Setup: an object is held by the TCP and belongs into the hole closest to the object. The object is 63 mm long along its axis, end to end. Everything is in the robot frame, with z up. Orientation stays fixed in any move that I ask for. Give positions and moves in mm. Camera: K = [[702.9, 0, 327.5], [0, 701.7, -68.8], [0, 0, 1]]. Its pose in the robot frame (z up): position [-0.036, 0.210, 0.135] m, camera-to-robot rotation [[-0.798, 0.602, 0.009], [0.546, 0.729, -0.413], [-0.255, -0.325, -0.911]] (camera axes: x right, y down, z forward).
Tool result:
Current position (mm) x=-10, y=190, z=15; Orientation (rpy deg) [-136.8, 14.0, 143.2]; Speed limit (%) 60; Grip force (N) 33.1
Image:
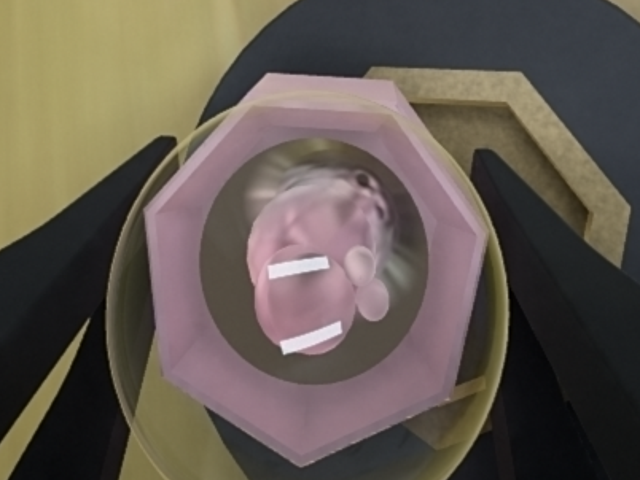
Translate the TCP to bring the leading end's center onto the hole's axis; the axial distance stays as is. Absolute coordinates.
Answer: x=-23, y=204, z=15
